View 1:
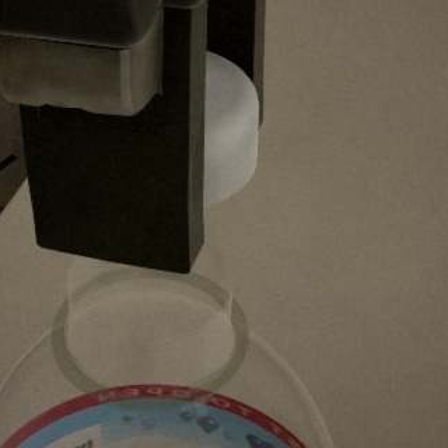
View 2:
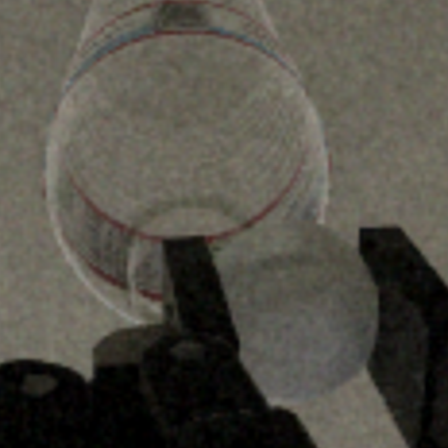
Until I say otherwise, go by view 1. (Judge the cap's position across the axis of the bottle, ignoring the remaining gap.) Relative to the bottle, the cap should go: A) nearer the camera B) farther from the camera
A

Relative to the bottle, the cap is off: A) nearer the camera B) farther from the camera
B

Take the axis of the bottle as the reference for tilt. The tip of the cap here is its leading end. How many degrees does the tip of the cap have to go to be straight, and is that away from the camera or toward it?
4°, away from the camera

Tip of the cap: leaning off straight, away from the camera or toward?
Toward

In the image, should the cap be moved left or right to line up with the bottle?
Left

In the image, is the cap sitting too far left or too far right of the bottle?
Right
